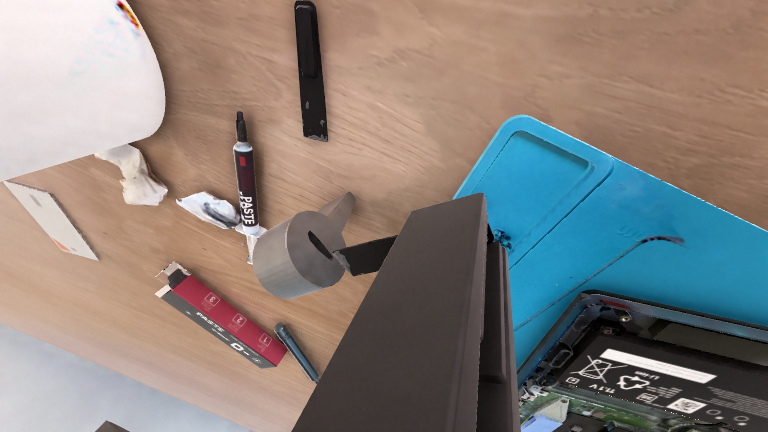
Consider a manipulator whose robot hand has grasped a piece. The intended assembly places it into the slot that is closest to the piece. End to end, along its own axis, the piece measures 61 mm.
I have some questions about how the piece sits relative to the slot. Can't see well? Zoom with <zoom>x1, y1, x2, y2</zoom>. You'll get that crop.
<zoom>300, 180, 460, 340</zoom>
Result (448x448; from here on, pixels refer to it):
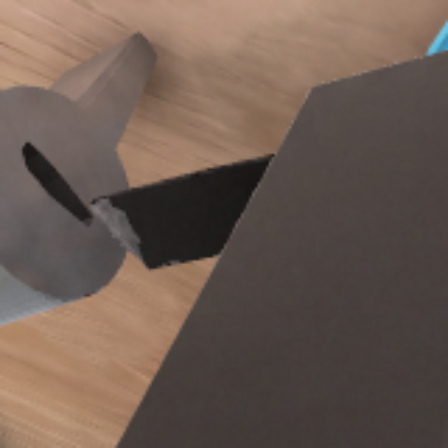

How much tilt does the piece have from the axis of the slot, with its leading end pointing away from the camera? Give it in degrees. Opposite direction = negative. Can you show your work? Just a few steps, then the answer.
Leading end at (114, 236)
20 mm back along its center line: (223, 213)
If it were straight, that would be at (220, 196)
The difference has a component of 2.5 px towards the camera
At about 3.93 px/mm, that's 2.5 / 3.93 = 0.6 mm
Its tail end leans asin(0.6 / 20) = 2° that way, so its leading end points away from the camera
Answer: 2

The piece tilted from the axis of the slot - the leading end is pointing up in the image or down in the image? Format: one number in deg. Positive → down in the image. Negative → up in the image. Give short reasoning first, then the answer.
Leading end at (114, 236)
20 mm back along its center line: (223, 213)
If it were straight, that would be at (220, 196)
The difference has a component of 15.9 px down in the image
At about 7.38 px/mm, that's 15.9 / 7.38 = 2.2 mm
Its tail end leans asin(2.2 / 20) = 6° that way, so its leading end points up in the image
Answer: -6

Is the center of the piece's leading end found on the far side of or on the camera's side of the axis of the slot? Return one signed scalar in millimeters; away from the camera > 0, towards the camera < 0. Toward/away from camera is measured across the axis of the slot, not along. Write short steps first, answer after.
Leading end at (114, 236), slot at (57, 187)
Gap along the axis ≈ 13.3 mm
Pushed straight in, it lands at (53, 259)
Its miss has a component of 29.6 px towards the camera
Scale that way ≈ 4.48 px/mm
Offset = 29.6 / 4.48 = 6.6 mm
Answer: -6.6

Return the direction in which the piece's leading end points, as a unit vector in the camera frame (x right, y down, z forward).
[-0.83, 0.26, 0.50]

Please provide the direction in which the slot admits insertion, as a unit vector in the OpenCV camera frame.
[-0.81, 0.36, 0.47]
